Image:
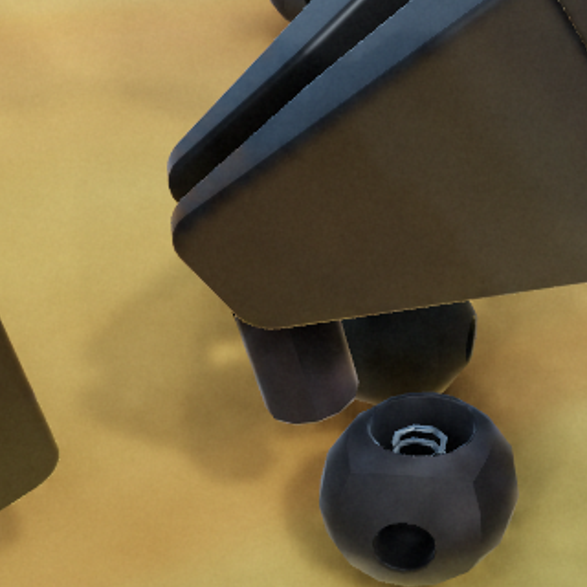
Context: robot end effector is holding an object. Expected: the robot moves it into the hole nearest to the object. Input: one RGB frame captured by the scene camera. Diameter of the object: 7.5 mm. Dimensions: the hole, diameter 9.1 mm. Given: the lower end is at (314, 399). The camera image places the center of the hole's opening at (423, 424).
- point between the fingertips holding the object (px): (214, 261)
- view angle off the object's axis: 56°
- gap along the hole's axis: 3.3 mm
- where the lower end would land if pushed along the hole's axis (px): (314, 430)
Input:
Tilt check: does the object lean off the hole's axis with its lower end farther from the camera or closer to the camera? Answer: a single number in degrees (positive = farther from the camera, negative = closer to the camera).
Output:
1
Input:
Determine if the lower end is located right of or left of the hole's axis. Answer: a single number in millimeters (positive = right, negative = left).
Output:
-9.2
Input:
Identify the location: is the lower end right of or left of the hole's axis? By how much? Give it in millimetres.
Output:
9.2 mm left
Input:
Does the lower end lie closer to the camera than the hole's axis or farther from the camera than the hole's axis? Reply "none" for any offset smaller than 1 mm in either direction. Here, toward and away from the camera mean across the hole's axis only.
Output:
none
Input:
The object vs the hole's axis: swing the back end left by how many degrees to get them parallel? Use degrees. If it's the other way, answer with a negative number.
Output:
-13
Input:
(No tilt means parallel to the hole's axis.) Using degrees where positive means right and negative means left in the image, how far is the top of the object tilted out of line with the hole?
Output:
-13°
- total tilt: 13°
